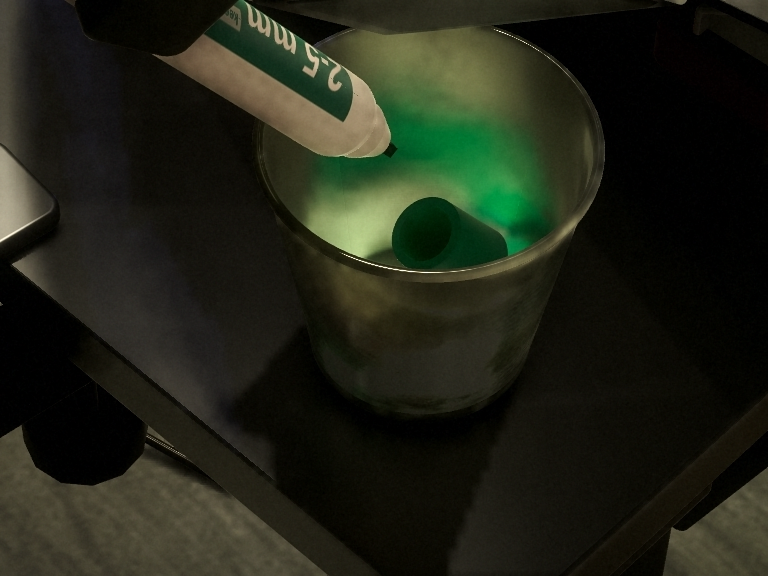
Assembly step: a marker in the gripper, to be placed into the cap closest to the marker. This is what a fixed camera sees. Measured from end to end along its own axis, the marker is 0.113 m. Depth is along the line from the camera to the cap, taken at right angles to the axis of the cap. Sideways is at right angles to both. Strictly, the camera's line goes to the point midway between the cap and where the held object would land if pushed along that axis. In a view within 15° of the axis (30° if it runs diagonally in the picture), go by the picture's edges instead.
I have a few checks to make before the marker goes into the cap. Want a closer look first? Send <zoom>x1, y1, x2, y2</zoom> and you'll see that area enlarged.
<zoom>290, 20, 610, 340</zoom>
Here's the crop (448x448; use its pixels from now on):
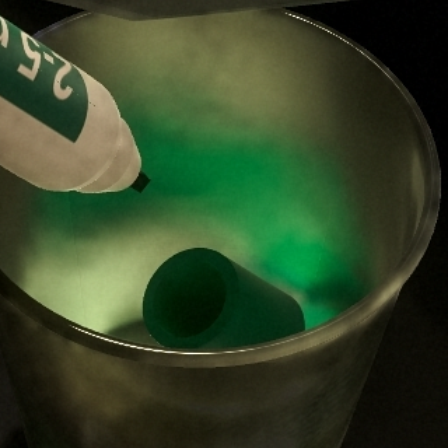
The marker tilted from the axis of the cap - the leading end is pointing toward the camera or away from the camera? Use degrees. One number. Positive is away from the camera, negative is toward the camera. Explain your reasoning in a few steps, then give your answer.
If it were straight, the marker would be seen about 37° from end-on
It's seen about 34° from end-on
Its tail end leans 37 - 34 = 3° toward the camera, so its leading end points away from the camera
So: 3
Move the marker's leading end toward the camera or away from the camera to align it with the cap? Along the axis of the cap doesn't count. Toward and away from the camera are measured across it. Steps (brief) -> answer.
Leading end at x=138, y=179, cap at x=189, y=298
Gap along the axis ≈ 29.0 mm
Pushed straight in, it lands at x=232, y=248
Its miss has a component of 5.3 px toward the camera
Scale that way ≈ 5.48 px/mm
Offset = 5.3 / 5.48 = 1.0 mm
So: Away
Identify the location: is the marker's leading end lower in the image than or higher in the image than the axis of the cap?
Higher
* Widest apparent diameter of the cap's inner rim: 83 px
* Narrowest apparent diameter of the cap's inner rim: 67 px
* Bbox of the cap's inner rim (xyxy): [153, 259, 226, 337]
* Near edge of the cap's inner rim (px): x=217, y=318
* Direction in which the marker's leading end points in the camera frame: [0.48, 0.26, 0.84]
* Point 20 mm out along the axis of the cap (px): x=124, y=252
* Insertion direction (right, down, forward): [0.48, 0.32, 0.82]
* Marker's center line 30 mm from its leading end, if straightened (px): x=32, y=99
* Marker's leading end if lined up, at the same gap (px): x=94, y=230
